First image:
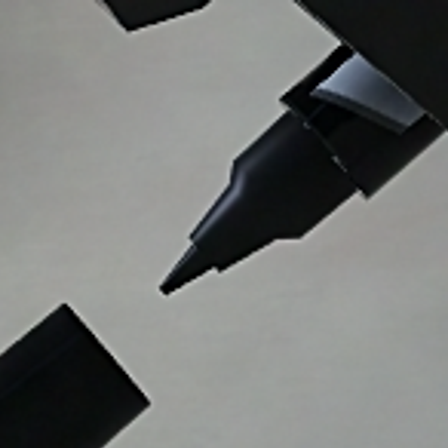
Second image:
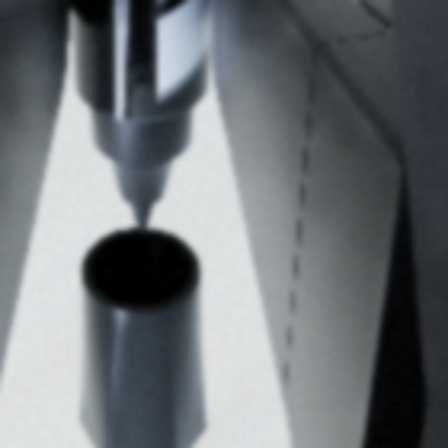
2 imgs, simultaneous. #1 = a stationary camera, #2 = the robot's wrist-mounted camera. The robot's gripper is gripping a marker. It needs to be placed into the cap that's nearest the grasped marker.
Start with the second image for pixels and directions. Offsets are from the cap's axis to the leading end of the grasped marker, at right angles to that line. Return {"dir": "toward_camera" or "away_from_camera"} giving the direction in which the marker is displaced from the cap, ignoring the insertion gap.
{"dir": "toward_camera"}
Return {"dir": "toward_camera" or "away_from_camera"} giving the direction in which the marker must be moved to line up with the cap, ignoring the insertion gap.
{"dir": "away_from_camera"}
